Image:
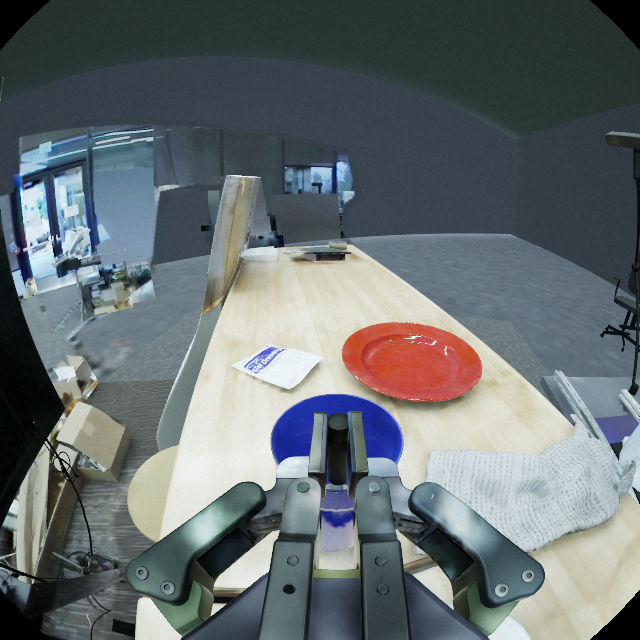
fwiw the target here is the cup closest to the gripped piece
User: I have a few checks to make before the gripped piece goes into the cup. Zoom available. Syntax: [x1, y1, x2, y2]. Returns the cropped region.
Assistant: [160, 260, 540, 640]
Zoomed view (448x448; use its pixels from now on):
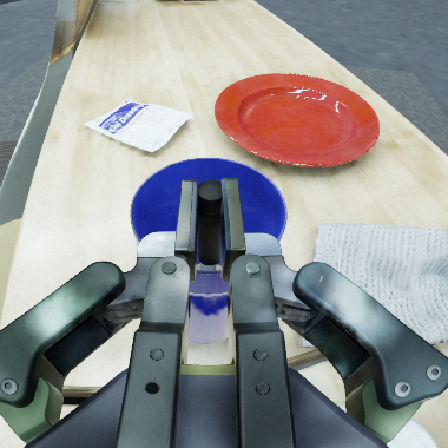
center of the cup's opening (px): [208, 206]
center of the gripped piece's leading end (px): [209, 255]
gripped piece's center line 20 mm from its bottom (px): [210, 232]
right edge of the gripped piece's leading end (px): [222, 255]
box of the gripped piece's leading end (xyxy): [197, 245, 222, 265]
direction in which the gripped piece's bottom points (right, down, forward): [0.03, 0.89, 0.45]

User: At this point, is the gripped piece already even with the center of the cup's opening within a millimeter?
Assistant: yes
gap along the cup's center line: 0.0007 m
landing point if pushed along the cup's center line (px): [209, 256]

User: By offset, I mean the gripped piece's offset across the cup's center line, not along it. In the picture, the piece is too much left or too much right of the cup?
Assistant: Too much right

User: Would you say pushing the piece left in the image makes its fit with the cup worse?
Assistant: No

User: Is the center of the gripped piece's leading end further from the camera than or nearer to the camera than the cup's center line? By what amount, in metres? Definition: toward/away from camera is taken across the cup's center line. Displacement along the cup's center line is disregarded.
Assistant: 0.0336 m nearer

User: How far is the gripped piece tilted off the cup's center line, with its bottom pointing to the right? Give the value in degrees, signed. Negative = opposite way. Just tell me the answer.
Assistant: 1
